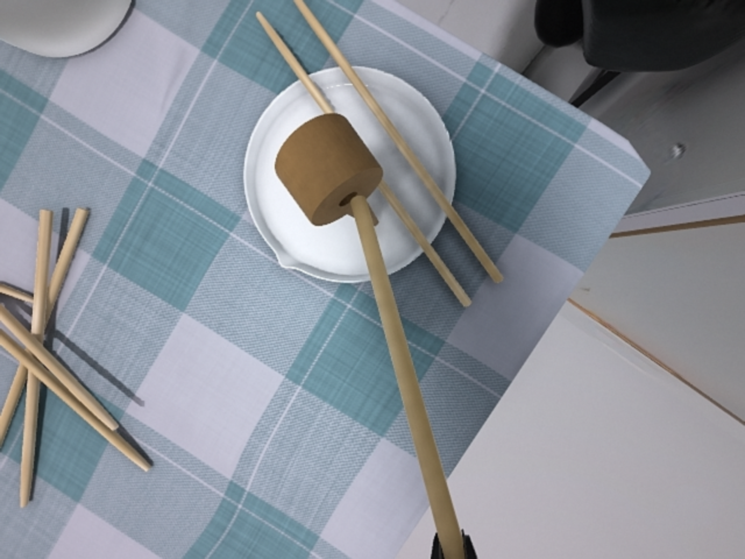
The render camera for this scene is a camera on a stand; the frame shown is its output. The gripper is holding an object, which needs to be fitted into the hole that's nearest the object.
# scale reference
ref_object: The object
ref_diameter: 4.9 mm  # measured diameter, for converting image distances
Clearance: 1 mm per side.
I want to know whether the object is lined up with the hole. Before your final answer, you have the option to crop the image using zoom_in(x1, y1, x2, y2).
zoom_in(300, 140, 420, 260)
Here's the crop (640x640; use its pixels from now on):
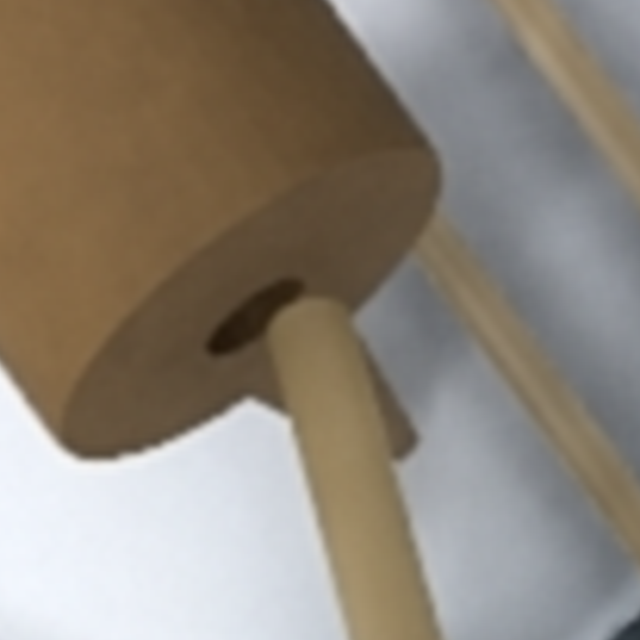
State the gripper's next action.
Tilt the object's back end 18° right and 19° away from the camera, pivoting on its leading end. Shift the object 2.4 mm left and 0.7 mm away from the camera. Then slide it straight in.
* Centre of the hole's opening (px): (255, 318)
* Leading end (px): (307, 318)
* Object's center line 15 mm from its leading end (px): (370, 548)
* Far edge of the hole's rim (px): (266, 332)
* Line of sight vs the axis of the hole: 73°
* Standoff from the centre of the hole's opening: 2.1 mm
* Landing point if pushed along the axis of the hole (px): (286, 288)
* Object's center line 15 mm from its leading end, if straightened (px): (457, 528)
